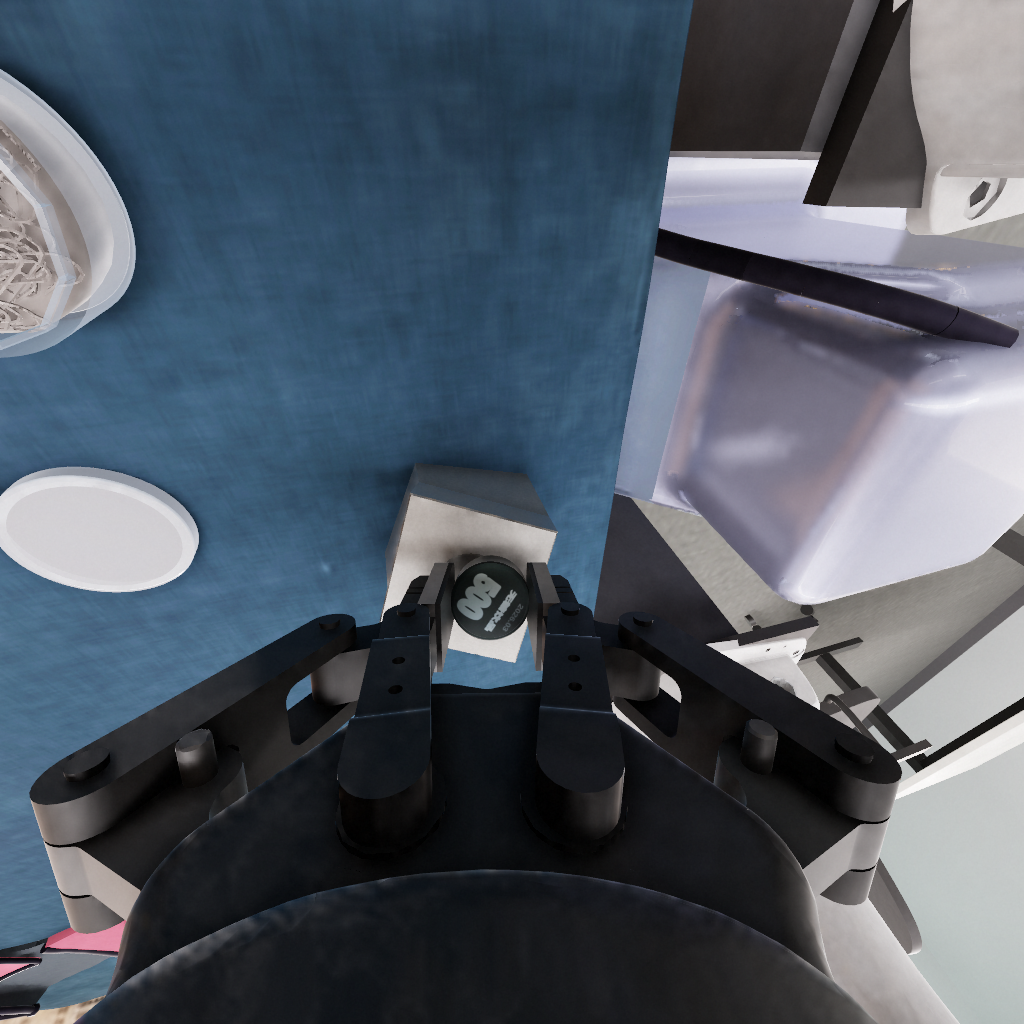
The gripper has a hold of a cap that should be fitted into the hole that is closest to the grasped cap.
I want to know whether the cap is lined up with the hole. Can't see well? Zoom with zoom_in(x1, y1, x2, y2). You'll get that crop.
zoom_in(390, 480, 590, 680)
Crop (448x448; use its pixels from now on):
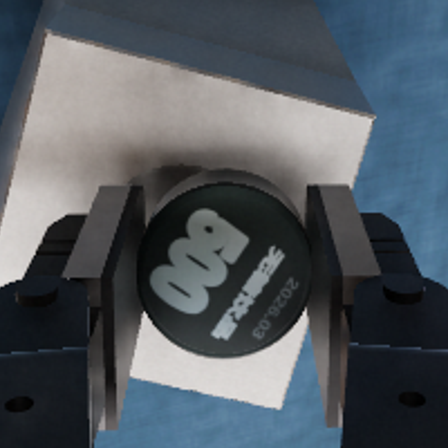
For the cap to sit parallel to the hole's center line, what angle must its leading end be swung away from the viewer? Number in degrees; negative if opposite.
-11
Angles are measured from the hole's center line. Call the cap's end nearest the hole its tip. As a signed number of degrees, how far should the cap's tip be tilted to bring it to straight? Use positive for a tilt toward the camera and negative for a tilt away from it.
+11°
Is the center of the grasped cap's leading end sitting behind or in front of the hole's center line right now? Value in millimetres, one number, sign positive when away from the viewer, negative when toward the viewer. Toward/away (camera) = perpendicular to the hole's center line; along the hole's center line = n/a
-0.3
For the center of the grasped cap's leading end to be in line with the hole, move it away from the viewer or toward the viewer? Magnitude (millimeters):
0.3 mm away
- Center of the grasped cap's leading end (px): (225, 249)
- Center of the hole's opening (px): (180, 243)
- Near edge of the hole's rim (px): (181, 164)
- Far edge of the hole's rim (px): (179, 318)
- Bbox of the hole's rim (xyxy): [96, 164, 263, 318]
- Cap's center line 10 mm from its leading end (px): (225, 264)
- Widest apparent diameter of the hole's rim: 167 px
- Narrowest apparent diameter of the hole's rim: 153 px
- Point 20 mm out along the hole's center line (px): (176, 297)
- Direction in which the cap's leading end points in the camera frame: [-0.04, -0.05, 1.00]
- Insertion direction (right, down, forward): [-0.06, -0.24, 0.97]
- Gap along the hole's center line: 3.2 mm
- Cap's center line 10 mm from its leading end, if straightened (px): (226, 275)
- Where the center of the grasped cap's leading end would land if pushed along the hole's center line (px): (225, 241)
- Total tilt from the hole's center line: 11°
